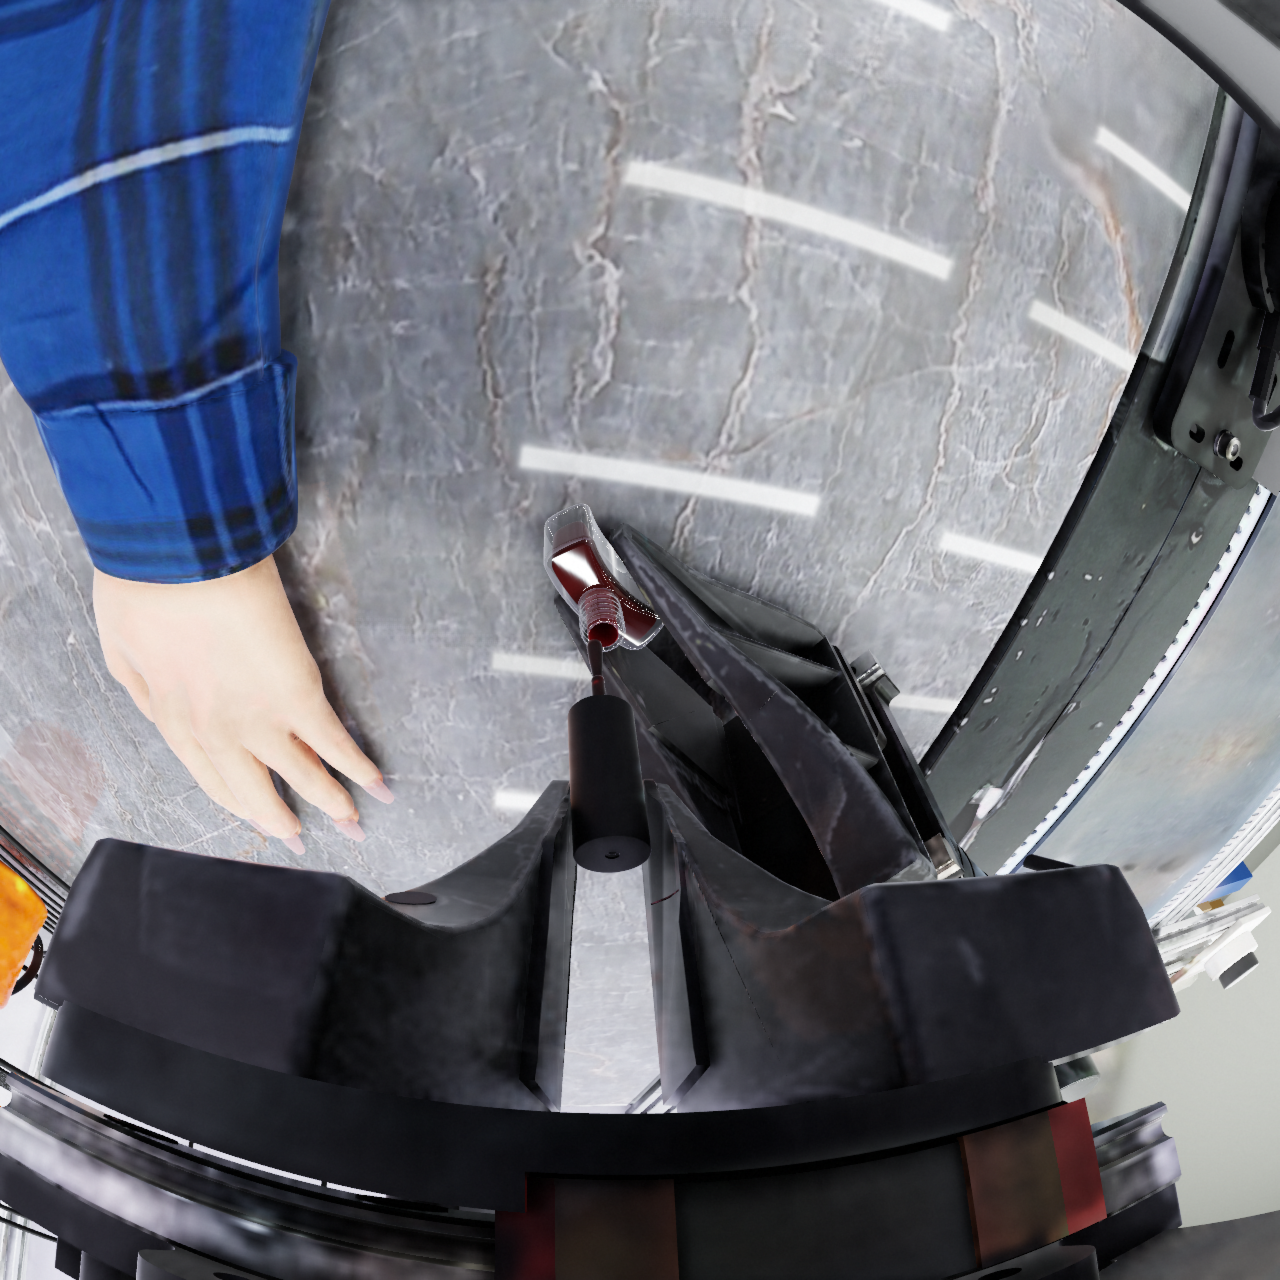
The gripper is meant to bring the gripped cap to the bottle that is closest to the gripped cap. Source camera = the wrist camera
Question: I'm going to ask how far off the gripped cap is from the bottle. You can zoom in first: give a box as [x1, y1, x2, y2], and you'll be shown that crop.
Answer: [530, 570, 680, 720]
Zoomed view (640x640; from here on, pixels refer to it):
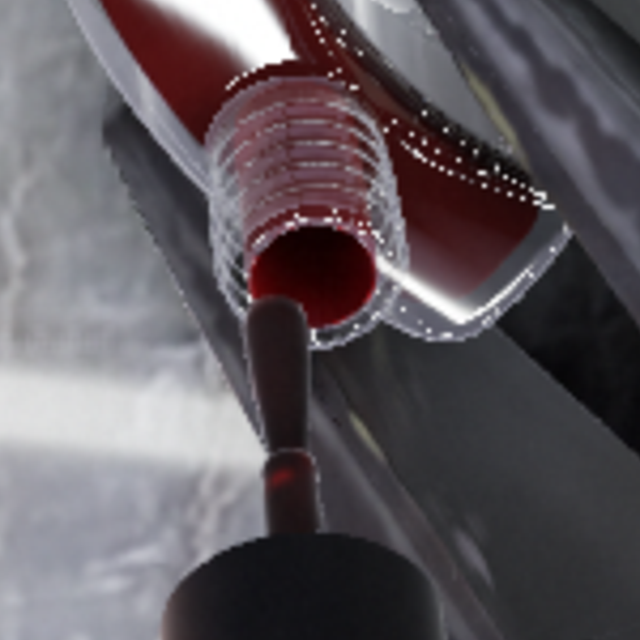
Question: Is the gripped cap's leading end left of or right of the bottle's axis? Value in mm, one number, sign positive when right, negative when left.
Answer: -2.5
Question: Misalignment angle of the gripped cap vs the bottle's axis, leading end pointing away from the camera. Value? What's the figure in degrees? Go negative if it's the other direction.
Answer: -6
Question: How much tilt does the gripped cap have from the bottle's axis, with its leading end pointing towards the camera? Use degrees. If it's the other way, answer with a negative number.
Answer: 6
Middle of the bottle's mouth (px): (312, 278)
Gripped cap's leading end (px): (274, 312)
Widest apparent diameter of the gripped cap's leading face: 65 px
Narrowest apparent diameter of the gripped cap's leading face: 48 px
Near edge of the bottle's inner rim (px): (309, 227)
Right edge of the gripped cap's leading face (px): (306, 310)
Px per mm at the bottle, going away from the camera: 13.5
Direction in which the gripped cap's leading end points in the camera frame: [-0.10, -0.66, 0.74]
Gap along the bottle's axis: 3.2 mm
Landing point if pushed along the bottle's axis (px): (272, 281)
